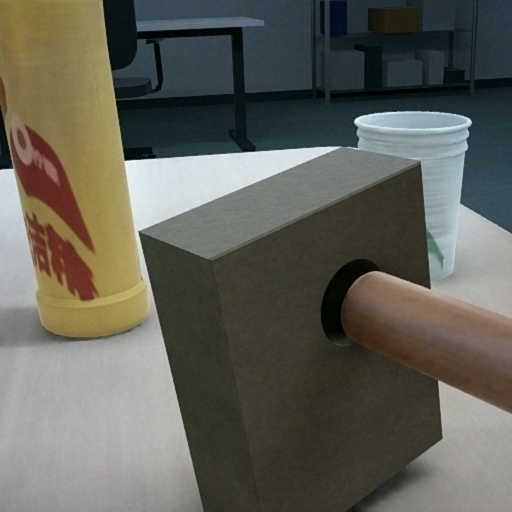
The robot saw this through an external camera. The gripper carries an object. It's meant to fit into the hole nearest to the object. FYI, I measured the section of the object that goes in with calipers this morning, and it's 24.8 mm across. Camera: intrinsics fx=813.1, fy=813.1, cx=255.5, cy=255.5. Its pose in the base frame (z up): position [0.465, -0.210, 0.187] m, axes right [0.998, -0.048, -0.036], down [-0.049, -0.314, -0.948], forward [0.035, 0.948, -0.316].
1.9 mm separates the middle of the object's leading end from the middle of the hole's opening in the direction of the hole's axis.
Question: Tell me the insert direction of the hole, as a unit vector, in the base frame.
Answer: [-0.58, 0.81, 0.00]

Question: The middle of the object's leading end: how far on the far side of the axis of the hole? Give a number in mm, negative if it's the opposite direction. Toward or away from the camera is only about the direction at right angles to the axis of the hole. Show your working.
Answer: Leading end at [365, 305], hole at [354, 302]
Gap along the axis ≈ 1.9 mm
Pushed straight in, it lands at [361, 304]
Its miss has a component of 7.0 px to the far side
Scale that way ≈ 1.98 px/mm
Offset = 7.0 / 1.98 = 3.5 mm
=> 3.5

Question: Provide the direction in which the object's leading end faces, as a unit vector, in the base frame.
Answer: [-0.57, 0.82, 0.02]

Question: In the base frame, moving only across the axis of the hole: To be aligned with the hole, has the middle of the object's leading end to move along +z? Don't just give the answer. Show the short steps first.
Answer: Move toward the bottom of the picture ≈ 0.5 mm, along [-0.40, -0.29, -0.87]
Move to the far side ≈ -3.5 mm, along [0.71, 0.51, -0.49]
z: 0.5 × -0.87 + -3.5 × -0.49 = 1.3 mm
=> yes

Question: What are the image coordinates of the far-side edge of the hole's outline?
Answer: [381, 313]

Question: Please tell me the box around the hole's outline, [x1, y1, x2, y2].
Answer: [320, 258, 385, 346]

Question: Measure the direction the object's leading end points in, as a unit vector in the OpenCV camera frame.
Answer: [-0.61, -0.24, 0.75]

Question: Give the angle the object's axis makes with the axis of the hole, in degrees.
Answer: 1 deg
